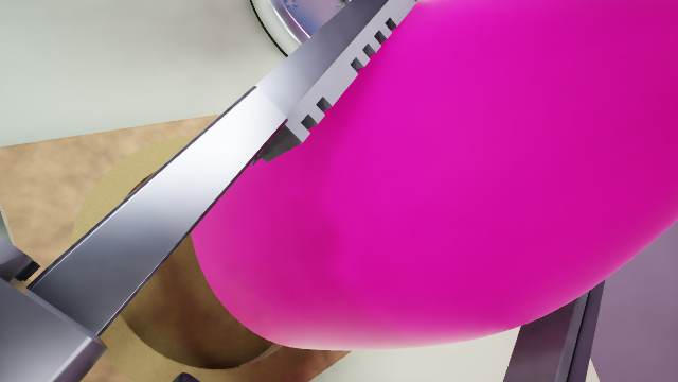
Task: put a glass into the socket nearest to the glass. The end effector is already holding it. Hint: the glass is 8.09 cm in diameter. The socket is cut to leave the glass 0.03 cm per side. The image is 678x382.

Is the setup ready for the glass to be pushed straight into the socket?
Not yet. Tilt the glass's back end 5 degrees to the left and 7 degrees toward the top of the picture, pivoting on its leading end. Move the glass 15.4 mm to the left and 3.4 mm toward the bottom of the picture. Then push it straight in.
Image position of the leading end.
(312, 217)
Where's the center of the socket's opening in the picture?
(226, 253)
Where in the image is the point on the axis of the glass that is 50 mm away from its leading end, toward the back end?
(426, 176)
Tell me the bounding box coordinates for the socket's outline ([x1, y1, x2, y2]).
[105, 157, 319, 369]
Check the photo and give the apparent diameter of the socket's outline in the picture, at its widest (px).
218 px
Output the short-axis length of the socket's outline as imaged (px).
208 px
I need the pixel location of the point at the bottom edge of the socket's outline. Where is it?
(211, 369)
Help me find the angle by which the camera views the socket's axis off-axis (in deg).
24 degrees
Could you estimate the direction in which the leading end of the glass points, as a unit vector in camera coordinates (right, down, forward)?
[-0.59, 0.25, 0.76]
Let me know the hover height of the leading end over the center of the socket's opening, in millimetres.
39.9 mm
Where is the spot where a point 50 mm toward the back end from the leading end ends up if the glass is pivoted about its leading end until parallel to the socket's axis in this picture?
(411, 147)
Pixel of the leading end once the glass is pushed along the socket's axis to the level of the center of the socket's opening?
(264, 251)
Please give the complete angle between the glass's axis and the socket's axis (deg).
9 degrees
